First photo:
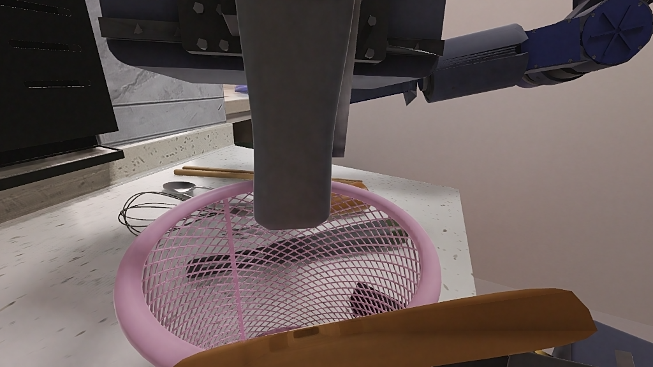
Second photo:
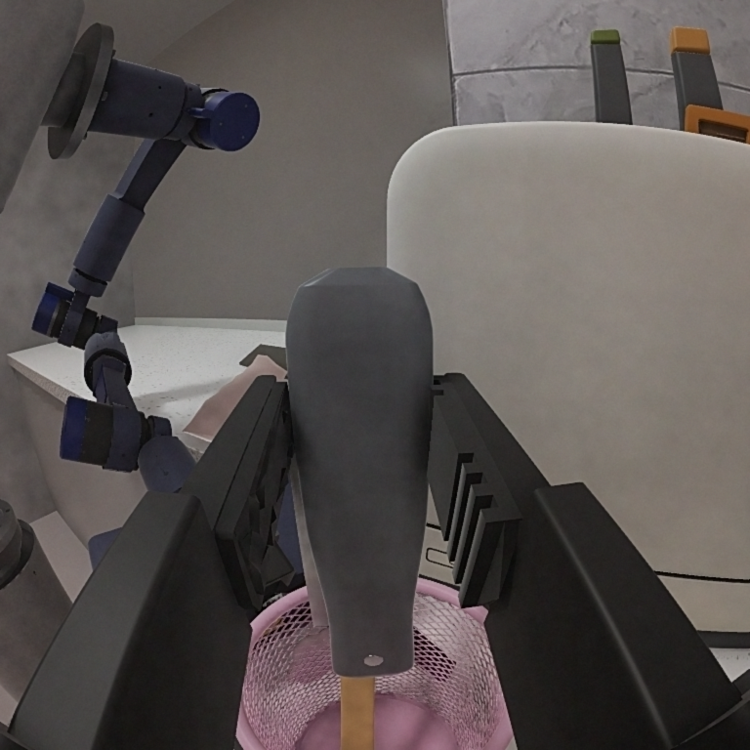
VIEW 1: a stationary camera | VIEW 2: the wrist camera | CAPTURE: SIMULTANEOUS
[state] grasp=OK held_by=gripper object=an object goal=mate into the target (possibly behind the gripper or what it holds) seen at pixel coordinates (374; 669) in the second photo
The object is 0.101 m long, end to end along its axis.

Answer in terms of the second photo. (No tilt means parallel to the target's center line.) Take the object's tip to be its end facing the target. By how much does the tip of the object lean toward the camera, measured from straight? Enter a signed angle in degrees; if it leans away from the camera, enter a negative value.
3°

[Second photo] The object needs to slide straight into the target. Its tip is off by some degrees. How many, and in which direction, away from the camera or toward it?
3 degrees, toward the camera.

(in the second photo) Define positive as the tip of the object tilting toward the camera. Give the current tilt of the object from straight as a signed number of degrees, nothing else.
3
